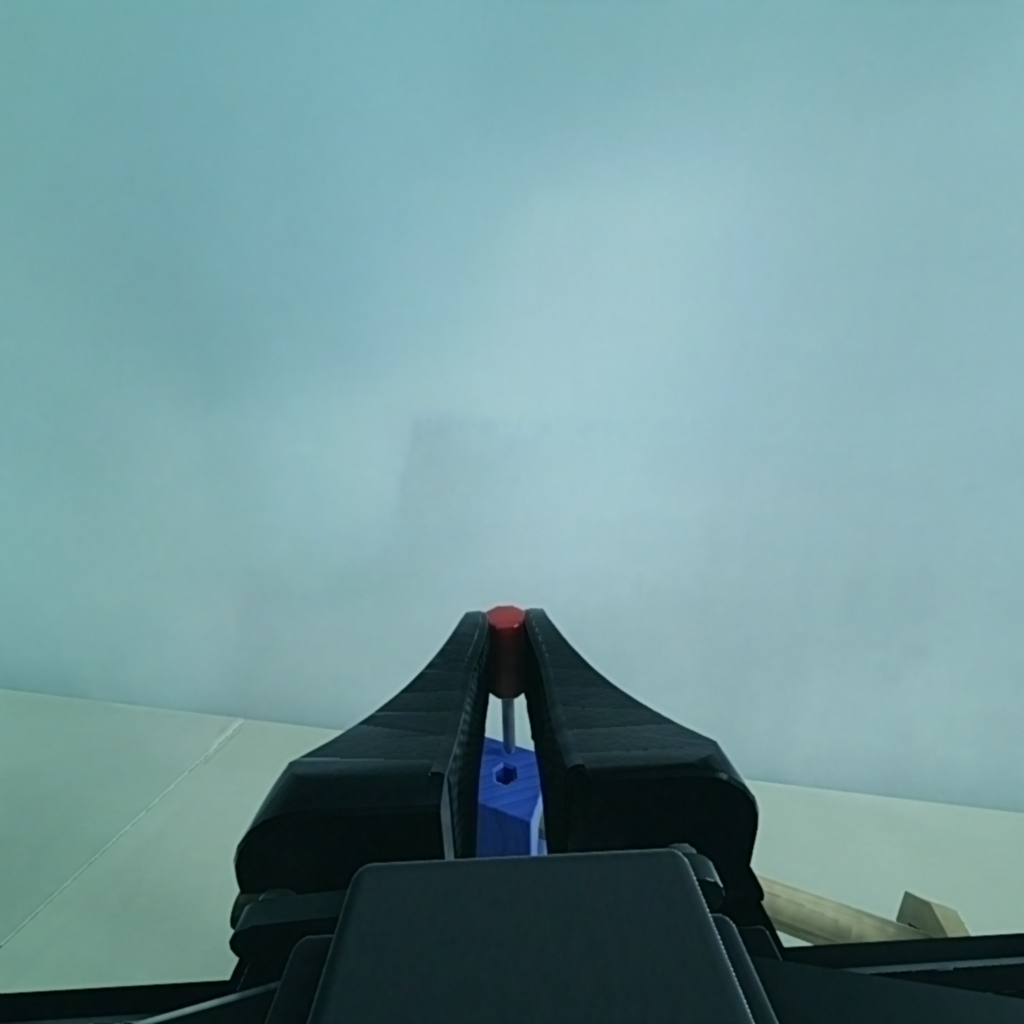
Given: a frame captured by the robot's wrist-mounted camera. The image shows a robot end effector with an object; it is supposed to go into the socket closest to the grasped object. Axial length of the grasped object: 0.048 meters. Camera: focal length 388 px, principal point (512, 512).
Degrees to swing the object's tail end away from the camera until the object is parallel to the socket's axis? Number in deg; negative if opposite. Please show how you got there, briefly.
If it were straight, the object would be seen about 44° from end-on
It's seen about 45° from end-on
Its tail end leans 45 - 44 = 1° further from the camera, so its bottom points nearer to the camera
=> -1
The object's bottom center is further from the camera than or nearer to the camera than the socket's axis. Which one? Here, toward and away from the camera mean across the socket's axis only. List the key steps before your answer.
Bottom at (509, 751), socket at (505, 773)
Gap along the axis ≈ 1.2 mm
Pushed straight in, it lands at (509, 755)
Its miss has a component of 18.4 px further from the camera
Scale that way ≈ 2.82 px/mm
Offset = 18.4 / 2.82 = 6.5 mm
=> Further
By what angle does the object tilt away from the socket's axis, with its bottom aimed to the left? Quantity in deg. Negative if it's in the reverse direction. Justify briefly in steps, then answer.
Bottom at (509, 751)
30 mm back along its center line: (506, 669)
If it were straight, that would be at (507, 669)
The difference has a component of 1.0 px to the left
At about 3.34 px/mm, that's 1.0 / 3.34 = 0.3 mm
Its tail end leans asin(0.3 / 30) = 1° that way, so its bottom points to the right
=> -1
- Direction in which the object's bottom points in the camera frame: [0.03, 0.97, 0.23]
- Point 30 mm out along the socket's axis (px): (503, 688)
